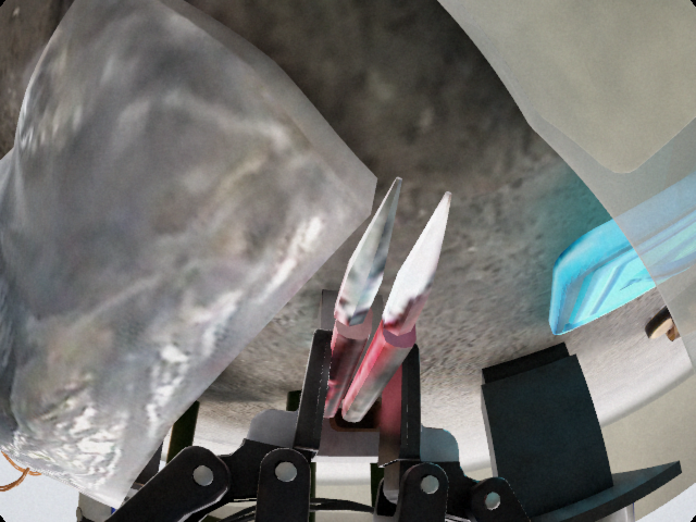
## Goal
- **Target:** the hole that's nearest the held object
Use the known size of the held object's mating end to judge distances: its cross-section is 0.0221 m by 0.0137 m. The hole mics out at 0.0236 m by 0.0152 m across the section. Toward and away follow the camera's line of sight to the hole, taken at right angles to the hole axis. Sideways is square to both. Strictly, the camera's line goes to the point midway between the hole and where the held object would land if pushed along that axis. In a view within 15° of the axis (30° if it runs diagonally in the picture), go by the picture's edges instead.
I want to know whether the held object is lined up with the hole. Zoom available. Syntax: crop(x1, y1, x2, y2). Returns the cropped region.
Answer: crop(240, 310, 410, 480)
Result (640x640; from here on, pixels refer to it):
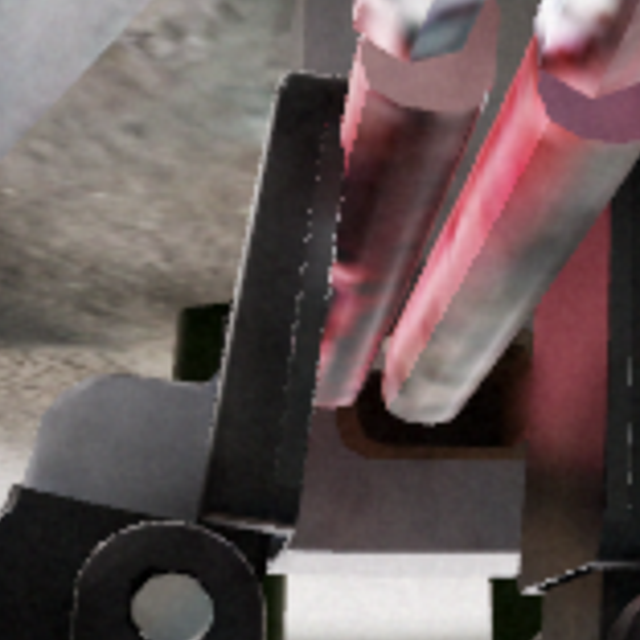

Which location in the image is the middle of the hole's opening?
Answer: (448, 391)

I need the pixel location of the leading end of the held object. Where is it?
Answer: (376, 363)

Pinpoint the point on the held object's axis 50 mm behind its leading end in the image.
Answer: (476, 146)

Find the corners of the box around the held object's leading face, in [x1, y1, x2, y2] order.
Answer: [283, 303, 467, 424]

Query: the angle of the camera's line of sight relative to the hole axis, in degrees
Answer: 19 deg

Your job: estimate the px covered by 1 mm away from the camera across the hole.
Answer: 7.1

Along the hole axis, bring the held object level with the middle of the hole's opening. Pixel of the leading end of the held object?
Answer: (361, 389)

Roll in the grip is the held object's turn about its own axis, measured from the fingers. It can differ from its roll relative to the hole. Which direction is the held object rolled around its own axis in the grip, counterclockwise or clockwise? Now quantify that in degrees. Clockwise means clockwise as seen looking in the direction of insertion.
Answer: 0 deg

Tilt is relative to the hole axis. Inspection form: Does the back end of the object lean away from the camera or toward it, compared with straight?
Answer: The back end leans 4° away from the camera.

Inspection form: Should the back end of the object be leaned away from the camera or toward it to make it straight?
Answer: The back end should be leaned 4° toward the camera.

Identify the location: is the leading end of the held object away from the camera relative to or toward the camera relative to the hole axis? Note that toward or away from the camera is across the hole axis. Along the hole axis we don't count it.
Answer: toward

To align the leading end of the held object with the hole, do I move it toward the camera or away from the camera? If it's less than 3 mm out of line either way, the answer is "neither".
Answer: away

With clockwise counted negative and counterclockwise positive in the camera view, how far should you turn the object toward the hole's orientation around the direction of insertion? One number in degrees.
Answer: +7°

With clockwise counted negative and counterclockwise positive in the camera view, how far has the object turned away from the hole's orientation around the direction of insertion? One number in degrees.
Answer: -7°

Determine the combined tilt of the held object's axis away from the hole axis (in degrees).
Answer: 5 deg

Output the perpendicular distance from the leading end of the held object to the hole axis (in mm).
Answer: 11 mm
